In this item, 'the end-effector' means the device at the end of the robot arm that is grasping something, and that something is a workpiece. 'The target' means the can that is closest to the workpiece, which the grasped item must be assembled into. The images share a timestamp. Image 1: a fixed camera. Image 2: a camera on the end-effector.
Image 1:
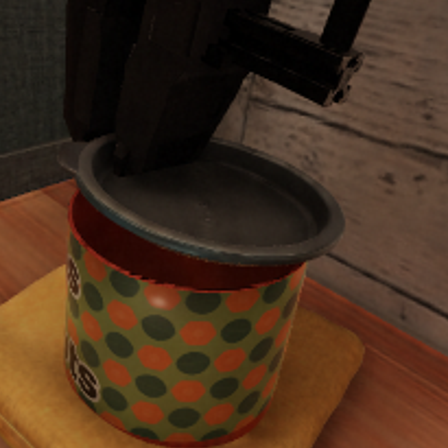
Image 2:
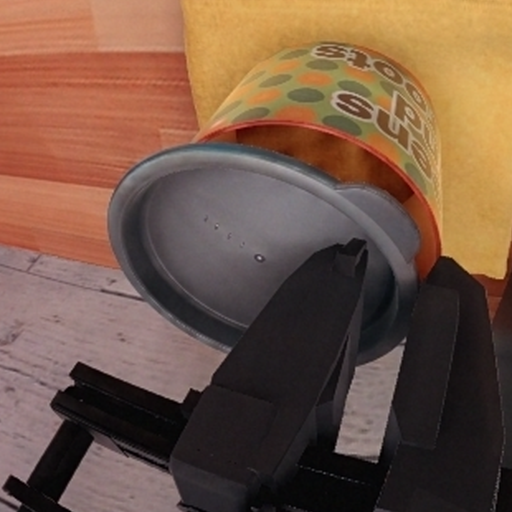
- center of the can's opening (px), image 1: (191, 213)
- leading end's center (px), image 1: (204, 204)
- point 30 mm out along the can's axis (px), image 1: (206, 104)
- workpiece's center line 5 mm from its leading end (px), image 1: (209, 186)
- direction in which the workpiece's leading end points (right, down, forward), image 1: [-0.20, 0.90, 0.40]
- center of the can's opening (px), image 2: (293, 252)
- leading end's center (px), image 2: (262, 261)
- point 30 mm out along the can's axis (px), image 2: (254, 363)
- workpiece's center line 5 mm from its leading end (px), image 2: (255, 279)
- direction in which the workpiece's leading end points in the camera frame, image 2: [0.23, -0.67, 0.71]
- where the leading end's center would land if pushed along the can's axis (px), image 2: (269, 244)
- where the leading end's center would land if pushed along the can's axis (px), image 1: (201, 223)
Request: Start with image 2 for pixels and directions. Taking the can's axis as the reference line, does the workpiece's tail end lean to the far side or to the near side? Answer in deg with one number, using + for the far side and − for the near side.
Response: +6
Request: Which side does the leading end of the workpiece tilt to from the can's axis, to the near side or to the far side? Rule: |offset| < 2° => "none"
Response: near side
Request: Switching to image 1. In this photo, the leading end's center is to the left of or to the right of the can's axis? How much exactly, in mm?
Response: right, 3.2 mm
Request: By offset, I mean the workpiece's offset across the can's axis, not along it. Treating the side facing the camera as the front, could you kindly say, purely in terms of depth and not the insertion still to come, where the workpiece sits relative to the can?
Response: In front of it
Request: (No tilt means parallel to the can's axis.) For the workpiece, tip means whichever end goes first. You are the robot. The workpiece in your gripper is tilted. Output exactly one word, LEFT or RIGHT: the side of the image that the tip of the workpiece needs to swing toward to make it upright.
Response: RIGHT
